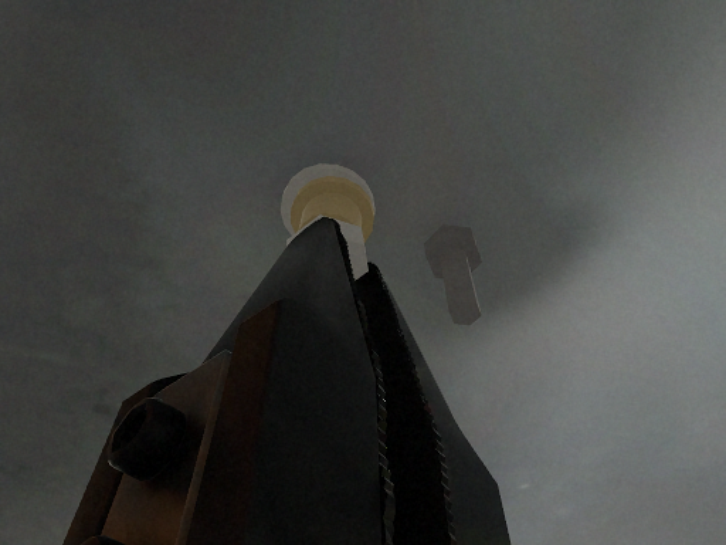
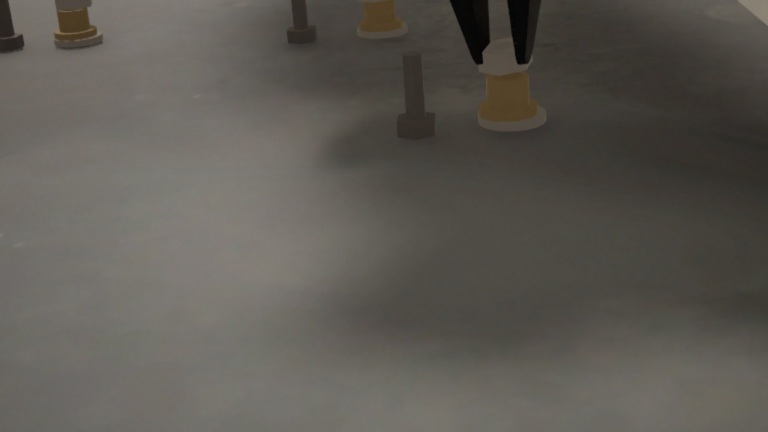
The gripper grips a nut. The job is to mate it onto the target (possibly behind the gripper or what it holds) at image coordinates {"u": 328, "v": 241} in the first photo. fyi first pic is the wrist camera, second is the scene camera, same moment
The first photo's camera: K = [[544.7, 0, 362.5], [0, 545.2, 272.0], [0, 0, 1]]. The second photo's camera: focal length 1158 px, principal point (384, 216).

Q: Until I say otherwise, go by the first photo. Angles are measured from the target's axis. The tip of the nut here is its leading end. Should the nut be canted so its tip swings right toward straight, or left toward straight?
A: Right
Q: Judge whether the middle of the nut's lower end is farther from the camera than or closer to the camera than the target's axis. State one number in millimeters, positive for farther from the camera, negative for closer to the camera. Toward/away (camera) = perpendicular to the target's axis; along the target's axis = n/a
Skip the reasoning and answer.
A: 0.4
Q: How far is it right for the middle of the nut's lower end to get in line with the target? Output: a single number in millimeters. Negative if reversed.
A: -0.1
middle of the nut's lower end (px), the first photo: (328, 251)
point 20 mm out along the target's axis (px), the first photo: (316, 325)
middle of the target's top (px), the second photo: (507, 75)
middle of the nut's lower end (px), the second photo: (505, 66)
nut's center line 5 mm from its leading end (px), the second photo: (503, 45)
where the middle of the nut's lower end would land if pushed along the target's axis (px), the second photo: (506, 75)
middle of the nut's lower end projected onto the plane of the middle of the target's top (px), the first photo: (329, 244)
